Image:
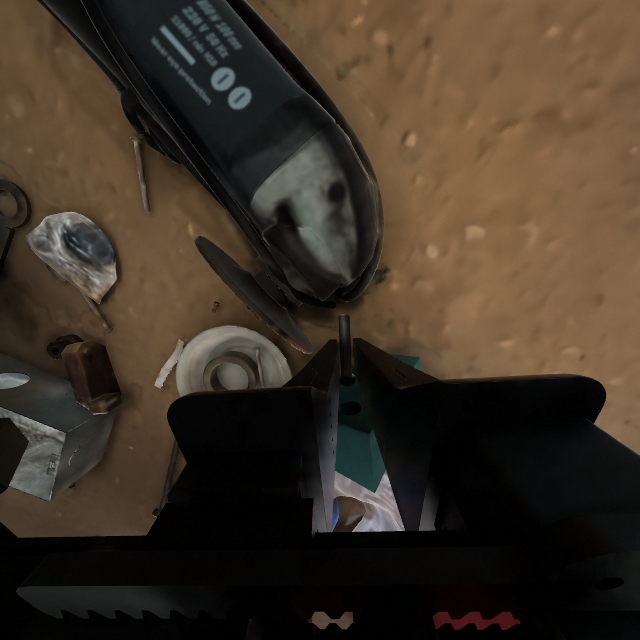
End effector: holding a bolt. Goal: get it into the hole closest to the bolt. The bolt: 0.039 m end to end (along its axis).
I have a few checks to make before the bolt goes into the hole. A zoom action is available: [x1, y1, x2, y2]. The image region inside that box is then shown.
[290, 320, 420, 450]
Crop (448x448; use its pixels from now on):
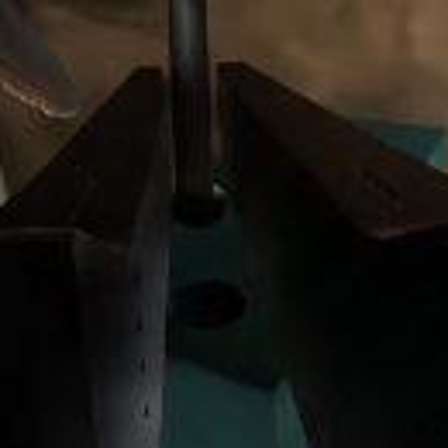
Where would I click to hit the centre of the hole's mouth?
(206, 303)
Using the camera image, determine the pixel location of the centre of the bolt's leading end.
(196, 219)
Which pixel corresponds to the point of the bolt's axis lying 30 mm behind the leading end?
(189, 40)
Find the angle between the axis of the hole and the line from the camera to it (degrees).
56°
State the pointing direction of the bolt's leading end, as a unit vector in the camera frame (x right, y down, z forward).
[0.06, 0.98, 0.20]
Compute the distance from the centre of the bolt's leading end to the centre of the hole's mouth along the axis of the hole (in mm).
14.7 mm
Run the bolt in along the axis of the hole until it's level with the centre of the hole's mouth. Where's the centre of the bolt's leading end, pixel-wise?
(205, 301)
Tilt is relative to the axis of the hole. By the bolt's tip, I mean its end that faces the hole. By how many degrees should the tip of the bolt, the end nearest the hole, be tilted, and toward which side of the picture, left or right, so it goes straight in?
4° to the right
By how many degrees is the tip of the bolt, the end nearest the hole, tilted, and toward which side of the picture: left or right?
4° to the left
